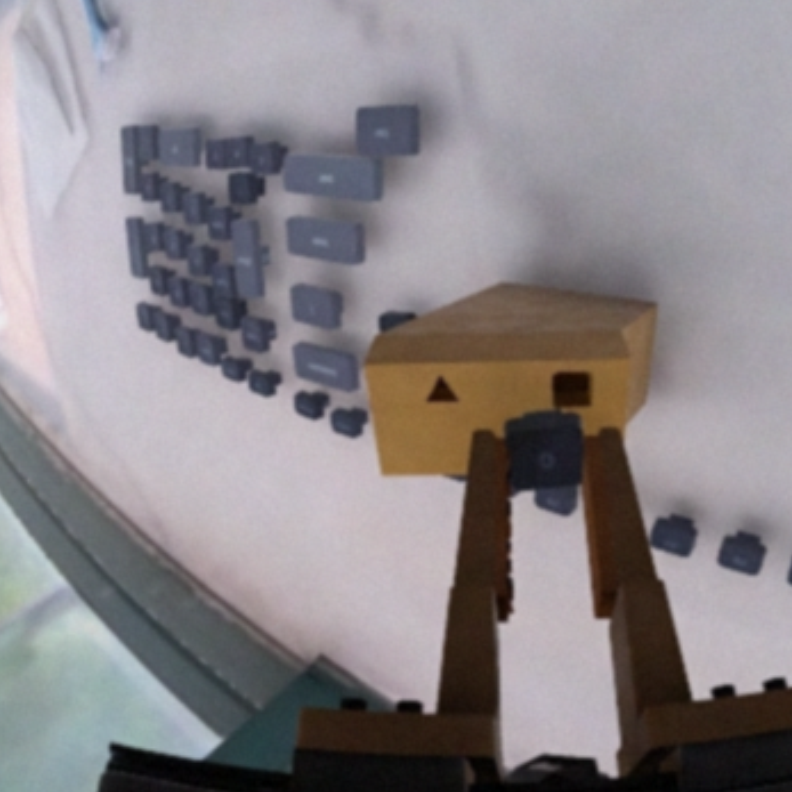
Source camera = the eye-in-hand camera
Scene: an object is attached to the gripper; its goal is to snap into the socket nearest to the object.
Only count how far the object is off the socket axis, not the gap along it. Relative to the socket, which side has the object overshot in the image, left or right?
Left
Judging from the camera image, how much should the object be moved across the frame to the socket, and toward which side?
8 mm toward the right
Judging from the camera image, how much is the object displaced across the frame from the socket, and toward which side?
8 mm toward the left
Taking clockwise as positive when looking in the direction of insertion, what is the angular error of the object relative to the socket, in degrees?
-6.4°
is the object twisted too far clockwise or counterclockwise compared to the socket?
counterclockwise
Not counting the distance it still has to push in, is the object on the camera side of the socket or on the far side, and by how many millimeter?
On the camera side, 2 mm.
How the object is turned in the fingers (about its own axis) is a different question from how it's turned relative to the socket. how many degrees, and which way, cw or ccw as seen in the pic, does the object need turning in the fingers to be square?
6.7° cw
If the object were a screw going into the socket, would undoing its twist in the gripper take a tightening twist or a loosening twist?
It would take a tightening twist of 6.7 degrees.
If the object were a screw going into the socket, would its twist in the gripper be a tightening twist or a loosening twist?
It would be a loosening twist of 6.7 degrees.
